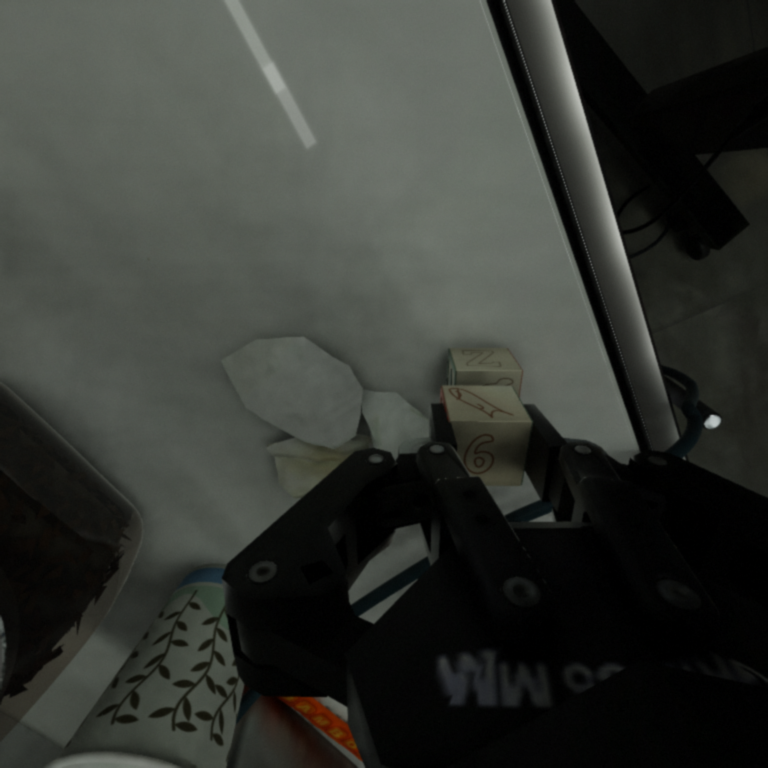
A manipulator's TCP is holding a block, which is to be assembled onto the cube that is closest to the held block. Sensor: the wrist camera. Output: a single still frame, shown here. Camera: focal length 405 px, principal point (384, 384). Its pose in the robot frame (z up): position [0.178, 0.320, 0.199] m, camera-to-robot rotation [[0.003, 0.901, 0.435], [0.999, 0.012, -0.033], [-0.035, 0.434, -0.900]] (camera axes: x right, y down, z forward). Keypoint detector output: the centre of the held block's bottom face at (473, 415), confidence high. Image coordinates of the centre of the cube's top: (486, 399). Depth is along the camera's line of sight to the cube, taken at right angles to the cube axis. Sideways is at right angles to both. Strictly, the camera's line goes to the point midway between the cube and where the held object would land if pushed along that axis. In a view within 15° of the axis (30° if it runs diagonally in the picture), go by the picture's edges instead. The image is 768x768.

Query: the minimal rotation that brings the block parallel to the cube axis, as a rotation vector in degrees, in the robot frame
[0, 0, 0]

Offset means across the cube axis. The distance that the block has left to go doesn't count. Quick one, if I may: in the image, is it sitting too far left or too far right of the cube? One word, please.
left

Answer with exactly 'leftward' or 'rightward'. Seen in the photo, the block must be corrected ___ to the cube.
rightward

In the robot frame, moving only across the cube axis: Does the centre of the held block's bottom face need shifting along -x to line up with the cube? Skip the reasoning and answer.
Yes

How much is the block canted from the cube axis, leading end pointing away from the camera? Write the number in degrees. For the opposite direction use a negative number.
-0.4

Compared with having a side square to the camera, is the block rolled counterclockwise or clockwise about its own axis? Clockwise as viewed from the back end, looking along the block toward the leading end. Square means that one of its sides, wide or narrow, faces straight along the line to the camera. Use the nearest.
Clockwise

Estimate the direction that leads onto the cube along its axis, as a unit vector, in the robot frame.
[0.00, 0.00, -1.00]
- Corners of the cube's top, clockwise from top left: (455, 370), (524, 370), (515, 427), (451, 426)
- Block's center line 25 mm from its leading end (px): (484, 448)
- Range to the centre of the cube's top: 19.5 cm
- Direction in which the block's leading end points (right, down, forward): [0.03, -0.44, 0.90]
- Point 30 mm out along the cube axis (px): (500, 434)
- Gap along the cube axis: 12.2 mm
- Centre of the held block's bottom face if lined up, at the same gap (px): (491, 412)
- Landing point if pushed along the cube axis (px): (469, 402)
